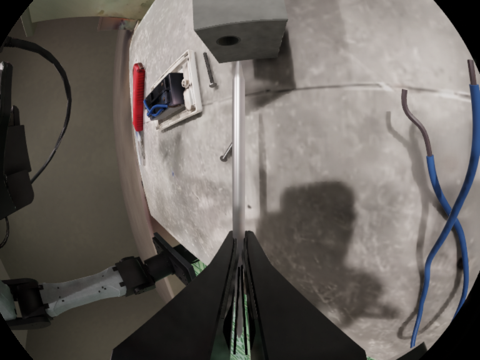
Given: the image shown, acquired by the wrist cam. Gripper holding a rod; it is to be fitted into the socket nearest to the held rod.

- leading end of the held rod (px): [238, 62]
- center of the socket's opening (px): [228, 41]
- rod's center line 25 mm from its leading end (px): [238, 110]
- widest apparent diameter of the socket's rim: 20 px
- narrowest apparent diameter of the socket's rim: 8 px
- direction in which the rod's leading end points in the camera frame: [0.00, -0.99, -0.13]
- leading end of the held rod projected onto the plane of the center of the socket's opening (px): [236, 40]
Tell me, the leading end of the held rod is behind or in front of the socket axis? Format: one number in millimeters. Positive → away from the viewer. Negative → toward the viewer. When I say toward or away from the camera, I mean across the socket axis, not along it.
0
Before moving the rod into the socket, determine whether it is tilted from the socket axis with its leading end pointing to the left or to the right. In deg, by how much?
5.3° right
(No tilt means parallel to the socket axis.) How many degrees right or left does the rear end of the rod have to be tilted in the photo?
5.3° right.
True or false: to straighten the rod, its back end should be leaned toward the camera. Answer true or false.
false
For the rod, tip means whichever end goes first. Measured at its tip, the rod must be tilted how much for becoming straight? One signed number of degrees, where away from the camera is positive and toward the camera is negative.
-10.0°
